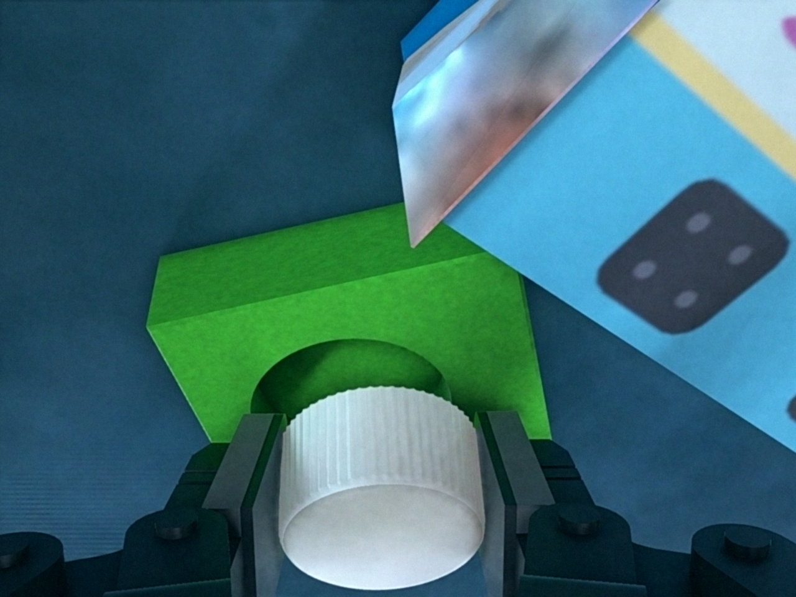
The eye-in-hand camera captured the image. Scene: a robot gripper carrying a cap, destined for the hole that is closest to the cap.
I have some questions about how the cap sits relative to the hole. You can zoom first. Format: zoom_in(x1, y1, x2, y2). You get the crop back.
zoom_in(150, 117, 630, 597)
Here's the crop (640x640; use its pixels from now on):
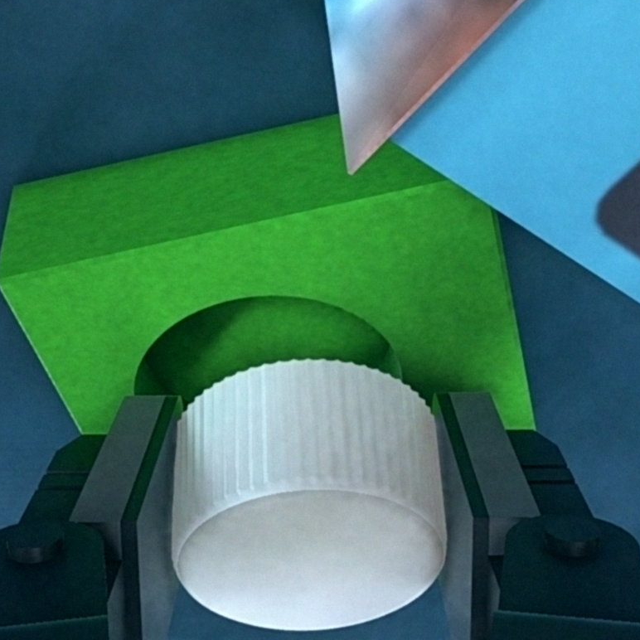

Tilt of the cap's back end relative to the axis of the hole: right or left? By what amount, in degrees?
1° left

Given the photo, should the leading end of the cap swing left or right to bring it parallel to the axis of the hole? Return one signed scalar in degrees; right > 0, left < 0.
-1

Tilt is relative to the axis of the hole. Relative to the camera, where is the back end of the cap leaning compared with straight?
Away from the camera

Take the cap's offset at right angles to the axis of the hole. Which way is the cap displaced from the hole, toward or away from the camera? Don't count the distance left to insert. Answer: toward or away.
away

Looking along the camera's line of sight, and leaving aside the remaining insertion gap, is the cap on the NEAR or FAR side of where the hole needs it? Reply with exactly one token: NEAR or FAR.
FAR

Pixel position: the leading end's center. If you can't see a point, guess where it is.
[305, 441]

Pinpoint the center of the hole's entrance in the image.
[269, 392]

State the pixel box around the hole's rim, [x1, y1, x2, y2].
[133, 295, 401, 477]

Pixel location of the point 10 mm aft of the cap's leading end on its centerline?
[308, 510]

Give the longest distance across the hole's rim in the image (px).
268

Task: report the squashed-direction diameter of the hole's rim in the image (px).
181

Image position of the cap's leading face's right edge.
[436, 435]

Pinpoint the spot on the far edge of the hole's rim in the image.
[275, 477]

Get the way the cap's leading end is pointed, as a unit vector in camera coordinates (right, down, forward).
[-0.05, -0.71, 0.71]

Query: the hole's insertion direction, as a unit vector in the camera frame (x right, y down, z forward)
[-0.07, -0.65, 0.75]

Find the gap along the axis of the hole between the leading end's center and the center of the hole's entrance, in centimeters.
0.65

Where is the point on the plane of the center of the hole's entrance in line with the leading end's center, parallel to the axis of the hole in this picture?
[303, 402]
